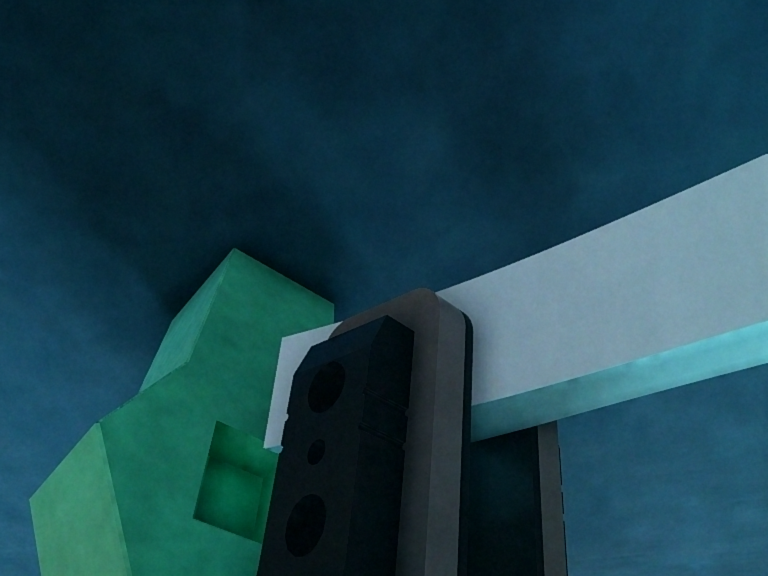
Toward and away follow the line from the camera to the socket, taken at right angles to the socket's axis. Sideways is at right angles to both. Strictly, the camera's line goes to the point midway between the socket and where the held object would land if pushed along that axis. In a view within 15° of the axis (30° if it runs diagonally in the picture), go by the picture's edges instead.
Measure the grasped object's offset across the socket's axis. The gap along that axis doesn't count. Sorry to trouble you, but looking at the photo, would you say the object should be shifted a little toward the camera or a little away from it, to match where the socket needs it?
away
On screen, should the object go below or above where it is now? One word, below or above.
below
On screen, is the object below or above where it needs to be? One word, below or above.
above
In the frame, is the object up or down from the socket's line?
It's up from the line in the frame.
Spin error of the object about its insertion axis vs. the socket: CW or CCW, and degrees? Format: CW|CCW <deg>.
CCW 8
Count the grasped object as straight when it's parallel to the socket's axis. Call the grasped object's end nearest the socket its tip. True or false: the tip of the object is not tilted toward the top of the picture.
False
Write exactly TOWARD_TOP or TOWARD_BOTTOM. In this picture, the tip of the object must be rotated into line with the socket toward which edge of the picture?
TOWARD_BOTTOM
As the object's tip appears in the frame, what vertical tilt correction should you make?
Tip tilted down
